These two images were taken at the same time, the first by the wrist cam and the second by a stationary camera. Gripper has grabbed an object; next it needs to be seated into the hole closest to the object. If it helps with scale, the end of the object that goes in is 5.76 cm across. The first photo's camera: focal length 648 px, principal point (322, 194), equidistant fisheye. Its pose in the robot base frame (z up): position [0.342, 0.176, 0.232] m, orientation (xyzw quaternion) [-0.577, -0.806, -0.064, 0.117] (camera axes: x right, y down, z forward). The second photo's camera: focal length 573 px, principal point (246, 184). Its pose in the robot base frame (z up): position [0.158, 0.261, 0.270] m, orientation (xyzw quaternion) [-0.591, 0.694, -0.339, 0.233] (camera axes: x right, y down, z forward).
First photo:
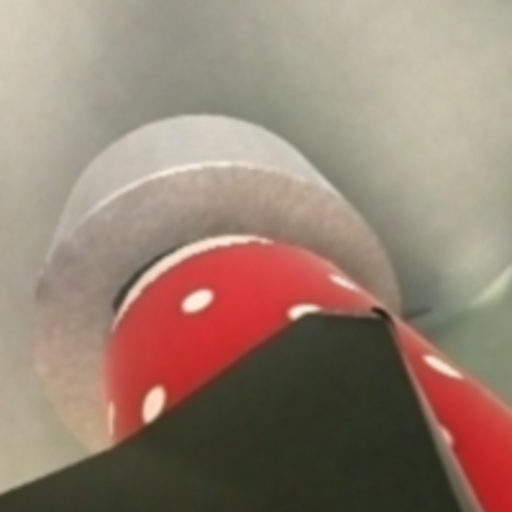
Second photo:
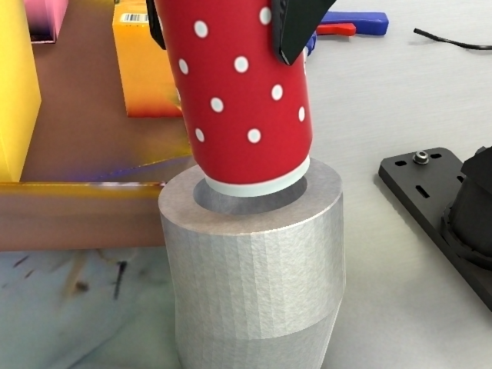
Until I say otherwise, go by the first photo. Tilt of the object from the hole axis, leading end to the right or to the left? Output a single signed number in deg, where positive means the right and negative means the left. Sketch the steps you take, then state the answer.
Leading end at (227, 348)
10 mm back along its center line: (240, 369)
If it were straight, that would be at (234, 372)
The difference has a component of 6.3 px to the right
At about 4.85 px/mm, that's 6.3 / 4.85 = 1.3 mm
Its rear end leans asin(1.3 / 10) = 7° that way, so its leading end points to the left
So: -7

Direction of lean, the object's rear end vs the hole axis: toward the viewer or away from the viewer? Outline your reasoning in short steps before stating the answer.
Leading end at (227, 348)
10 mm back along its center line: (240, 369)
If it were straight, that would be at (234, 372)
The difference has a component of 1.5 px toward the viewer
At about 4.03 px/mm, that's 1.5 / 4.03 = 0.4 mm
Its rear end leans asin(0.4 / 10) = 2° that way, so its leading end points away from the viewer
So: Toward

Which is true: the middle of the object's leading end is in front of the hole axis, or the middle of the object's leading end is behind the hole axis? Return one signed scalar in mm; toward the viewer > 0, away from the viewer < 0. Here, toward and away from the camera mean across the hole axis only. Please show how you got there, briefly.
The first photo: leading end at (227, 348), hole at (222, 349)
The second photo: leading end at (256, 166), hole at (249, 187)
Let g be the gap along the axis, d the offset away from the first photo's camera, and s the offset to the right in the first photo
s ≈ 1.4 mm
In the first photo it looks 0.0 mm out along the axis: 0.52 g + 0.85 d - 0.01 s = 0.0
In the second photo it looks 9.4 mm out along the axis: 0.9 g + 0.33 d - 0.28 s = 9.4
Solving: g = 14.0 mm, d = -8.6 mm
So: 8.6
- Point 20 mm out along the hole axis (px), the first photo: (233, 395)
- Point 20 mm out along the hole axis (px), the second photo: (245, 150)
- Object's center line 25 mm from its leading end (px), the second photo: (248, 121)
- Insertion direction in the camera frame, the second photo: [0.10, 0.90, 0.43]
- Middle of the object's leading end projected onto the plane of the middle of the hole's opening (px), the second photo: (259, 192)
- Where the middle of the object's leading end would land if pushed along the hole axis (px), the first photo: (220, 318)

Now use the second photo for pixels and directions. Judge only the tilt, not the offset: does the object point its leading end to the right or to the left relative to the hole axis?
Right

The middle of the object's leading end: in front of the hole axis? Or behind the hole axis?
In front

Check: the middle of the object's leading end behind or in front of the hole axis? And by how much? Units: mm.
7.4 mm in front
